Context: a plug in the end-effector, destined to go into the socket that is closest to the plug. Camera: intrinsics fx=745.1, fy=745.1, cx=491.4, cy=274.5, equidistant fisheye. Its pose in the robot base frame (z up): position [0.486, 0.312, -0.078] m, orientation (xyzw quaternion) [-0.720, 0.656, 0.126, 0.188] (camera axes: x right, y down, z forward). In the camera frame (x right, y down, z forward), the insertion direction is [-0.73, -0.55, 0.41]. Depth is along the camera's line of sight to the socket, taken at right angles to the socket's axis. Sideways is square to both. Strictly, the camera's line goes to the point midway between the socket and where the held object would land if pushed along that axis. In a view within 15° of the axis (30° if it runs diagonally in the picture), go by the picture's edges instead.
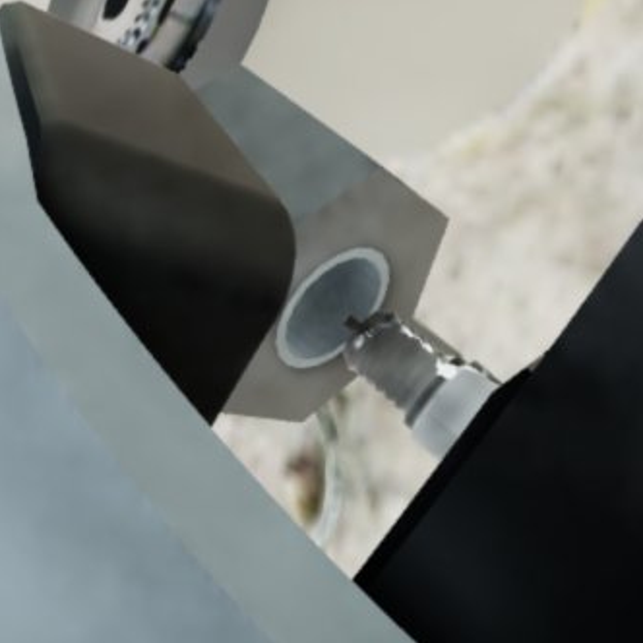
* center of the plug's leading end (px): (345, 318)
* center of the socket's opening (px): (334, 310)
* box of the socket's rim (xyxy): [285, 258, 380, 359]
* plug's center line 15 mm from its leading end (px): (406, 369)
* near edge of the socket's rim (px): (308, 286)
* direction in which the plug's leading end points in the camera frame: [-0.78, -0.60, 0.18]
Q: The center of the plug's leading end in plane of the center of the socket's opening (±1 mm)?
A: yes
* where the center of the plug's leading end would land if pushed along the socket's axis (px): (344, 317)
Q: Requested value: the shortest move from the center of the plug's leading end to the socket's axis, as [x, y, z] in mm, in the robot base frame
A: [1.2, -0.7, 4.2]
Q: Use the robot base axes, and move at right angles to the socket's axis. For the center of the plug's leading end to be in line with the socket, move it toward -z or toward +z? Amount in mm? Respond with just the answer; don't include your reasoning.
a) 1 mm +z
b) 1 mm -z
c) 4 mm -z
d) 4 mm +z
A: d
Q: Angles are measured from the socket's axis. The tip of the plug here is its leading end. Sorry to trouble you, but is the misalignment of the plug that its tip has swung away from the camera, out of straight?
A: No
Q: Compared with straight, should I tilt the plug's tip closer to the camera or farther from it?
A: Farther from the camera.
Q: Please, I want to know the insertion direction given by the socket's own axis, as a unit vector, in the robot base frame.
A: [0.49, 0.87, 0.00]
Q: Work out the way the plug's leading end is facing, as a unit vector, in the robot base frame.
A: [0.53, 0.82, 0.23]
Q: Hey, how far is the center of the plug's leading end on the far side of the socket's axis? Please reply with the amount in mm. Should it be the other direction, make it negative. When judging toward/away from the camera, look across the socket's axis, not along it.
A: 4
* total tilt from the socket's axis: 14°
